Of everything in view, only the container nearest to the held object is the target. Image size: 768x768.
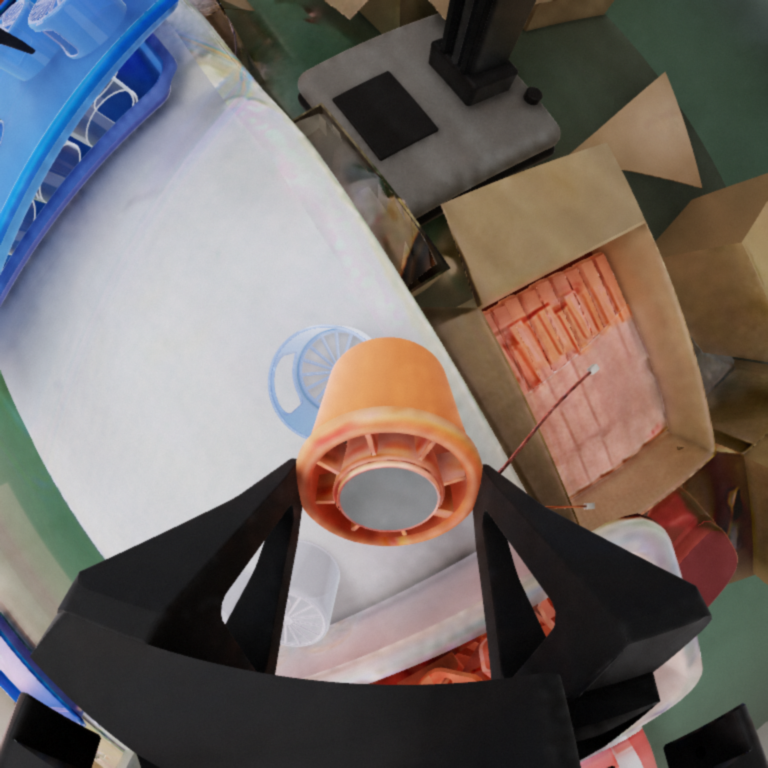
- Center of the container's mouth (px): (325, 385)
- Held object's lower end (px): (388, 391)
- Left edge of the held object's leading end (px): (328, 391)
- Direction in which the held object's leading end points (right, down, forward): [0.00, -0.53, 0.85]
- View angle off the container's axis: 13 deg
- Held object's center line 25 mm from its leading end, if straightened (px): (387, 403)
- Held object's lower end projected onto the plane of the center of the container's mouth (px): (388, 384)

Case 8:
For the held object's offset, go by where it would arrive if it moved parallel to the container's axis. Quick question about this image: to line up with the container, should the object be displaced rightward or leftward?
It should be displaced leftward.

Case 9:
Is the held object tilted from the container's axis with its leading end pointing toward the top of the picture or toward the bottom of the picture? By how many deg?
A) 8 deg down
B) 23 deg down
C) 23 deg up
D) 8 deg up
C

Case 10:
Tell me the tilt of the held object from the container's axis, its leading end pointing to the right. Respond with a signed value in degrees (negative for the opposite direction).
0
